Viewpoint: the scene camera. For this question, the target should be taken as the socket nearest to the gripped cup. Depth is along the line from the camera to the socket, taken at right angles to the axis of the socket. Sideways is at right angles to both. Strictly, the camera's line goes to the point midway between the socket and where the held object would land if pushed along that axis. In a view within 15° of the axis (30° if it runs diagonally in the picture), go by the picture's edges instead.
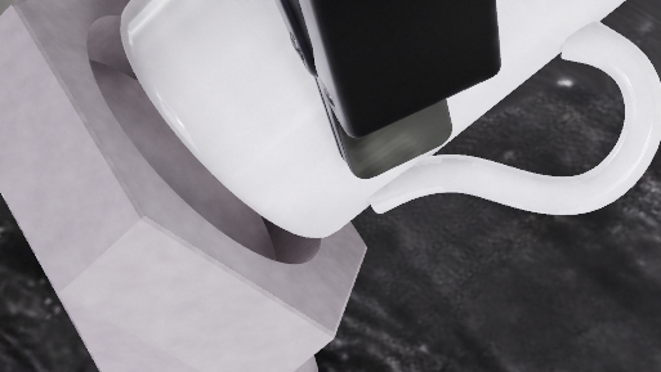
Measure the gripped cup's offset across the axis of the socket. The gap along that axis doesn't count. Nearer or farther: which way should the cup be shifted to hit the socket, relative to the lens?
Nearer

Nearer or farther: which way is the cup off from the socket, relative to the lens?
Farther

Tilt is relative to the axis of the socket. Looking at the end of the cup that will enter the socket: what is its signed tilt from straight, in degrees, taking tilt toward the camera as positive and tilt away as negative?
3°
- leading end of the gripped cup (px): (227, 124)
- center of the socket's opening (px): (209, 137)
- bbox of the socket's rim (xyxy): [87, 15, 321, 263]
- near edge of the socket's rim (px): (163, 179)
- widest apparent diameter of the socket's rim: 321 px
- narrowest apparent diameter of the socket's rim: 114 px
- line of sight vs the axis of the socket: 69 deg
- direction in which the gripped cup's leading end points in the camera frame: [-0.74, 0.62, 0.27]
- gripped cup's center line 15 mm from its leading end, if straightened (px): (276, 79)
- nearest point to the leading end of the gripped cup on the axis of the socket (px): (224, 124)
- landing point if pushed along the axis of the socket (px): (213, 137)
